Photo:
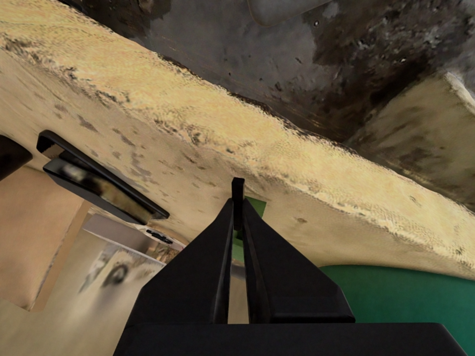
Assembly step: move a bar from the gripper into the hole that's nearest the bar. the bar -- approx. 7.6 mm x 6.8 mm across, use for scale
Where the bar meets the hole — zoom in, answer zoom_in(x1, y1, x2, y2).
zoom_in(180, 180, 280, 280)
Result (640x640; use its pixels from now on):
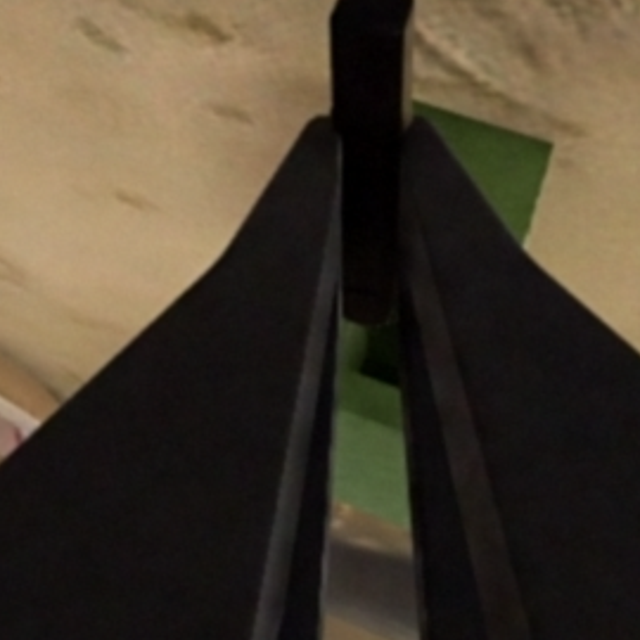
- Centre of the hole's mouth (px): (396, 338)
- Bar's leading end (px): (372, 303)
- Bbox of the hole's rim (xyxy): [333, 280, 457, 399]
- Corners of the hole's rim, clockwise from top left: (366, 280), (457, 313), (428, 399), (333, 364)
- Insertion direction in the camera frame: [0.00, 0.61, 0.79]
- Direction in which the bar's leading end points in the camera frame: [0.00, 0.76, 0.65]
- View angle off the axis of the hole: 20°
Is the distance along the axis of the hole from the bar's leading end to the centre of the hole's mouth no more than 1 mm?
No
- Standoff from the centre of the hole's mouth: 12 mm
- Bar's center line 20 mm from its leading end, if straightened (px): (374, 229)
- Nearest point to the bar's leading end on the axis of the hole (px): (398, 301)
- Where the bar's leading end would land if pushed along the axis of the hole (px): (371, 340)
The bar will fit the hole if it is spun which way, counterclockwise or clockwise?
clockwise
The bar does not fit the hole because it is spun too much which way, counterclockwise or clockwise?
counterclockwise
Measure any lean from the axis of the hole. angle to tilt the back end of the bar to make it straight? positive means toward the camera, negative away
+12°
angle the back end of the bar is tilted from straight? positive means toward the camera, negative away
-12°
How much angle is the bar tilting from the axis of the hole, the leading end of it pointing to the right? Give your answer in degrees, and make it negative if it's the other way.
1
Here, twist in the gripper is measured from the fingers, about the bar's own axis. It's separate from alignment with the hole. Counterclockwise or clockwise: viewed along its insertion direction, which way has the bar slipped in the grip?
It has slipped clockwise in the grip.
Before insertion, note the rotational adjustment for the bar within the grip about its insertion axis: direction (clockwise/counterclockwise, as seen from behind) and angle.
Counterclockwise, 15°
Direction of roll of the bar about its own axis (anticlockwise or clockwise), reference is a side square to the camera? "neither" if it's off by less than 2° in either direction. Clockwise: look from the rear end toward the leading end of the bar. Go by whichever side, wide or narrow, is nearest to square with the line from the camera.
Clockwise
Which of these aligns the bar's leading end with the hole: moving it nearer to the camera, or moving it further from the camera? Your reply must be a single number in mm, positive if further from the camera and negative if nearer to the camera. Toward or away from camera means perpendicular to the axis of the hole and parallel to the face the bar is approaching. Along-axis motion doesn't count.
0
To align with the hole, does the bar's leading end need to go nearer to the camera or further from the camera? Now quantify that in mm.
0 mm
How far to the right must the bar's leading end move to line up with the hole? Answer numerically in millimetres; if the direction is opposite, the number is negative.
3
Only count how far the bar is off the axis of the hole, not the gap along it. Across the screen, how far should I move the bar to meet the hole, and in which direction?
3 mm to the right
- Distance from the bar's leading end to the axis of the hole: 3 mm
